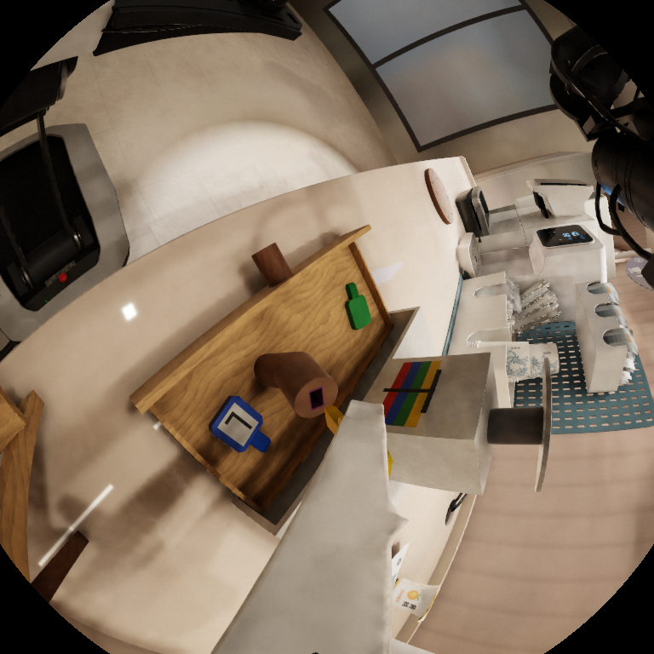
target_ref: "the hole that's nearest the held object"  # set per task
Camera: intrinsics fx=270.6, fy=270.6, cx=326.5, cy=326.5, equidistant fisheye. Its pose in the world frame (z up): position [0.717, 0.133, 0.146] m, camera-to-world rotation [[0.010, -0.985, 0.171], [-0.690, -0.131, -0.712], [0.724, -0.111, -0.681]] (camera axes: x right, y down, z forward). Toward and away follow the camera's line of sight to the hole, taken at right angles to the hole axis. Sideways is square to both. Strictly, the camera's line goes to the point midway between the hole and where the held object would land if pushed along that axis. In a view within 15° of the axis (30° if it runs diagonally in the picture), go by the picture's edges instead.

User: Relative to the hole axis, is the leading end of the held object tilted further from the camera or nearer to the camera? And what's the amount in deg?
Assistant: Further, 1 degree
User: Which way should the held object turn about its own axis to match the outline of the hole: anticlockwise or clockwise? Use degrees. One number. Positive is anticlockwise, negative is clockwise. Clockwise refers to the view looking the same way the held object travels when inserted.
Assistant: -2
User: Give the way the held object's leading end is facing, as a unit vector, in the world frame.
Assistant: [0.51, -0.16, -0.84]
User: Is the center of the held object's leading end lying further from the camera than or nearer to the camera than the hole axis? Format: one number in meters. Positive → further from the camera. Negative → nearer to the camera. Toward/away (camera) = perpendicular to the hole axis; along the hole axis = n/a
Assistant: -0.0067
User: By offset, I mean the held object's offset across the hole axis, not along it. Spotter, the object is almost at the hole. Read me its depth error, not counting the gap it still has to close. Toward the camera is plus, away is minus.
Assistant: +6.7 mm
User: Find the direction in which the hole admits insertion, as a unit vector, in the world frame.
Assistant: [0.52, -0.15, -0.84]
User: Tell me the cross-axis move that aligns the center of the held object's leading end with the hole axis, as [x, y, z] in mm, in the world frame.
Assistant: [-3.9, -5.3, -1.4]
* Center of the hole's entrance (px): [316, 398]
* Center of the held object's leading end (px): [328, 412]
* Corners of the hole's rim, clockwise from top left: [309, 392], [321, 387], [323, 404], [312, 409]
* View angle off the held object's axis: 52 degrees
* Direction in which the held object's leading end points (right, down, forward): [-0.50, -0.39, 0.78]
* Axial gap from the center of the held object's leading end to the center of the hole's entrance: 0.0159 m
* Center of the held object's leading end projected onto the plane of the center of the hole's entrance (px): [310, 391]
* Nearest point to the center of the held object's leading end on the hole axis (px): [333, 419]
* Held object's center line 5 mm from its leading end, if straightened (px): [334, 419]
